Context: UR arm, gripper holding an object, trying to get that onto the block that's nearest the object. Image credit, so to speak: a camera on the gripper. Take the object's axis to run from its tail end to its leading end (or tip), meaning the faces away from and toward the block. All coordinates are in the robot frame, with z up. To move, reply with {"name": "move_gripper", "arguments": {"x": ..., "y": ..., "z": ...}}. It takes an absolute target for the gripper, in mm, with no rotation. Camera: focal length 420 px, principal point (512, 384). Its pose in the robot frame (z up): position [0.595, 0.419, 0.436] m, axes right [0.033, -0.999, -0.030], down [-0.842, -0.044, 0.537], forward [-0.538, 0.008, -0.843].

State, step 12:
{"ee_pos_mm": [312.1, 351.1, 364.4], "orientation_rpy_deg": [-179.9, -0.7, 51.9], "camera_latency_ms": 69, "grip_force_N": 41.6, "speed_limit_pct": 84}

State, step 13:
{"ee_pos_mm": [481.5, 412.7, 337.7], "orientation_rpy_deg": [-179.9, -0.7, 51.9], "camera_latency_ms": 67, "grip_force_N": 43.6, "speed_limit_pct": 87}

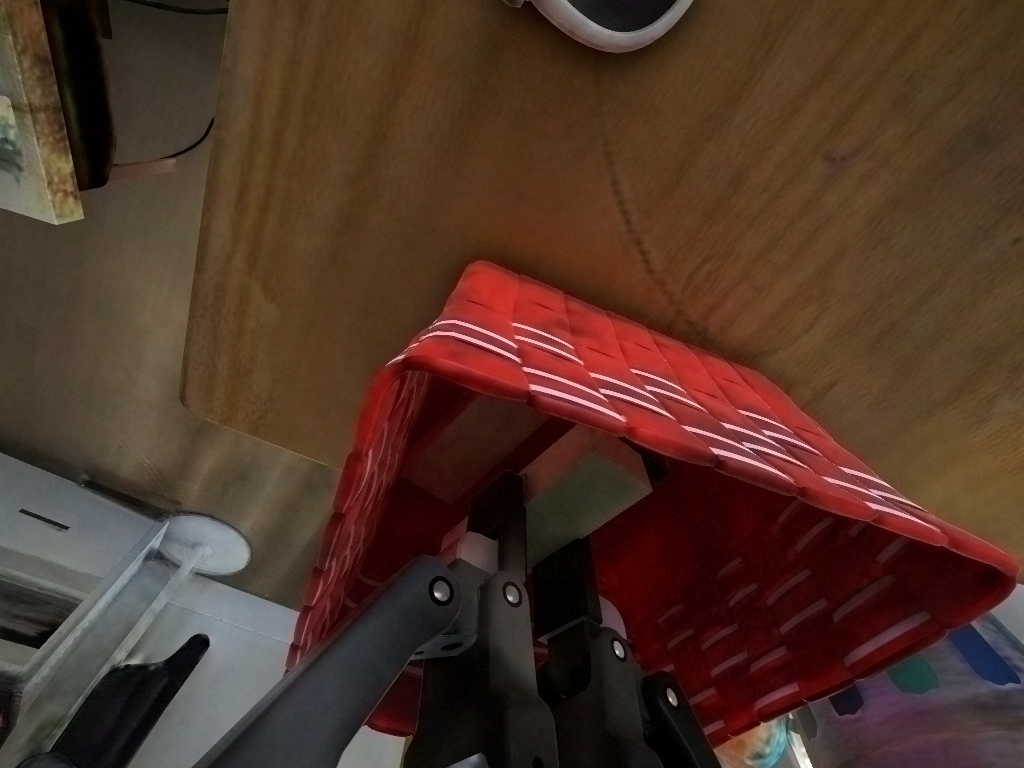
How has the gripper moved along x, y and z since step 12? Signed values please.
[169.4, 61.6, -26.7]
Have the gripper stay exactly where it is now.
{"name": "move_gripper", "arguments": {"x": 481.5, "y": 412.7, "z": 337.7}}
